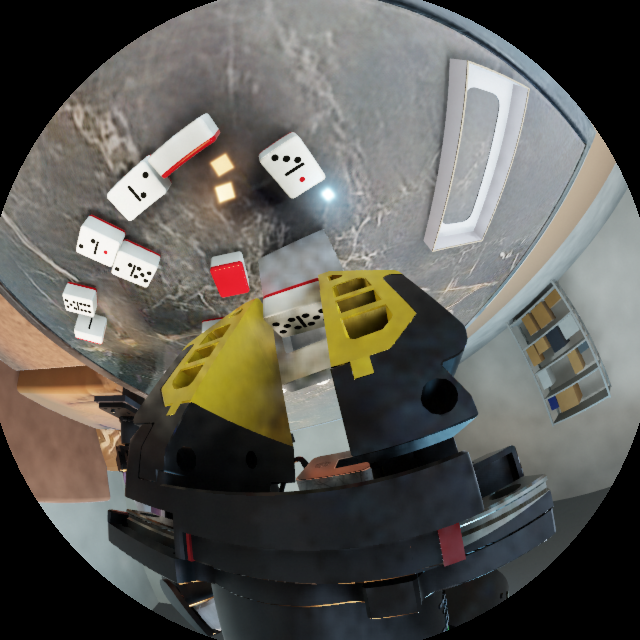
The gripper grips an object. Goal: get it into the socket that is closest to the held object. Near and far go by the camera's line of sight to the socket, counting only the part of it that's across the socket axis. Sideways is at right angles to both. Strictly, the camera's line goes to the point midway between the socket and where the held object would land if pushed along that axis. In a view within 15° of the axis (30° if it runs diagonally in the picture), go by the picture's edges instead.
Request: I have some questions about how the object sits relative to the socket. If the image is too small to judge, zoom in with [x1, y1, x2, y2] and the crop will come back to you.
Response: [240, 250, 380, 390]
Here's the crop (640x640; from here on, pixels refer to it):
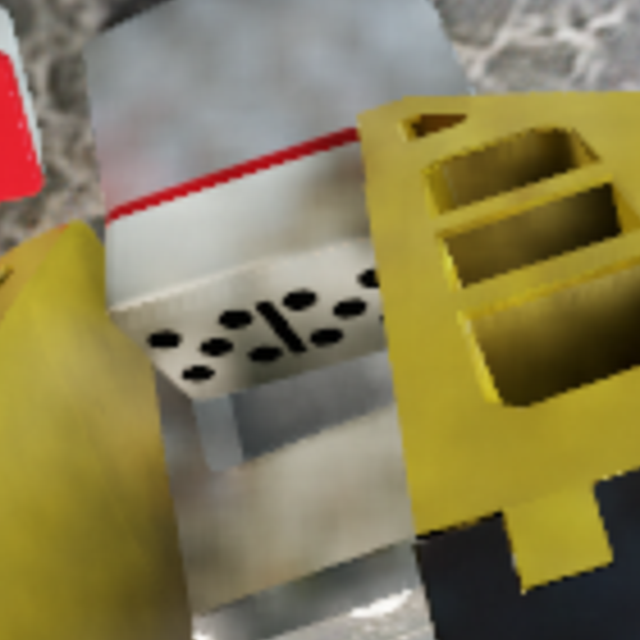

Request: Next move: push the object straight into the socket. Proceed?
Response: Not yet. Twist the object 6.5° counterclockwise, as seen from its rear end. Shift the object 4 mm towards the camera. Then guide it straight in.

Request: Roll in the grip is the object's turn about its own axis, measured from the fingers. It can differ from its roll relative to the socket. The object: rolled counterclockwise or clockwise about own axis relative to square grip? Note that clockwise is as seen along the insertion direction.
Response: clockwise

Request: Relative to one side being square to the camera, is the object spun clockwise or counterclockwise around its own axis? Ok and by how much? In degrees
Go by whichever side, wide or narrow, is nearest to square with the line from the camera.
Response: clockwise, 23.4°
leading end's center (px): [310, 322]
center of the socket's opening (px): [329, 349]
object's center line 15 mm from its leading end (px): [260, 252]
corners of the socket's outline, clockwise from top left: [179, 339], [448, 226], [500, 360], [208, 476]
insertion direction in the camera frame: [0.31, 0.43, 0.85]
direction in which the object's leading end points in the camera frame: [0.29, 0.46, 0.84]
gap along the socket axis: 1 mm
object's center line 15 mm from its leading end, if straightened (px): [257, 256]
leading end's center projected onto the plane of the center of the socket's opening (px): [312, 324]
